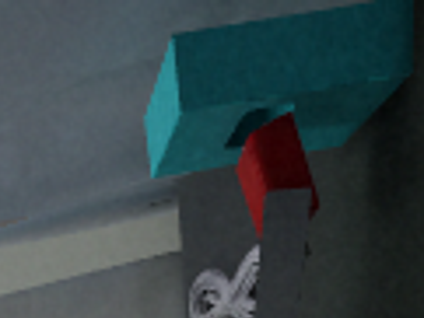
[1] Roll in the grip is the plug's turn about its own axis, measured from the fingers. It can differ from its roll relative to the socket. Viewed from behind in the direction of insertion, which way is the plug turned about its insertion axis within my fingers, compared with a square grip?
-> Clockwise

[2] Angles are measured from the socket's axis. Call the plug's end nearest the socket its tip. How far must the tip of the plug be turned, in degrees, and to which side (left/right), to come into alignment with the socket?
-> 16 degrees, right
